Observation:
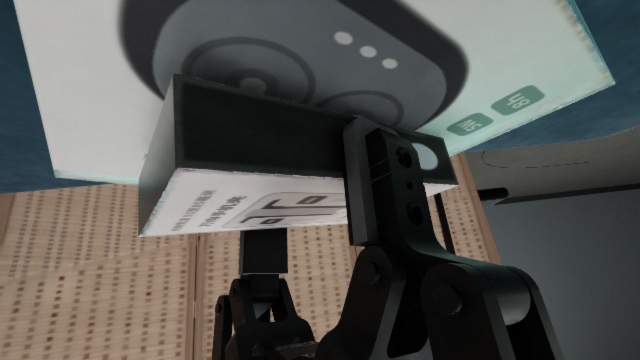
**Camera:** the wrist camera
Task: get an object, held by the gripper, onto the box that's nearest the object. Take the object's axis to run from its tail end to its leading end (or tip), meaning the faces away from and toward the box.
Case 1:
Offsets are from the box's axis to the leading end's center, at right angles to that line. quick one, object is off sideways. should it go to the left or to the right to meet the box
to the right
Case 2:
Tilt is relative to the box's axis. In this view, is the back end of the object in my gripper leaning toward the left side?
No
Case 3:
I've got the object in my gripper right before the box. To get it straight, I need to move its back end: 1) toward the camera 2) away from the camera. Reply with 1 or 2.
1
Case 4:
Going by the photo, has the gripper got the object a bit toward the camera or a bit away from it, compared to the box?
A bit away from the camera, 9.1 mm.
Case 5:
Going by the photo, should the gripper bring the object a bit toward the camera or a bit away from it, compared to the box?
A bit toward the camera, 9.1 mm.
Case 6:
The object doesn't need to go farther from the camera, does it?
No, it doesn't.
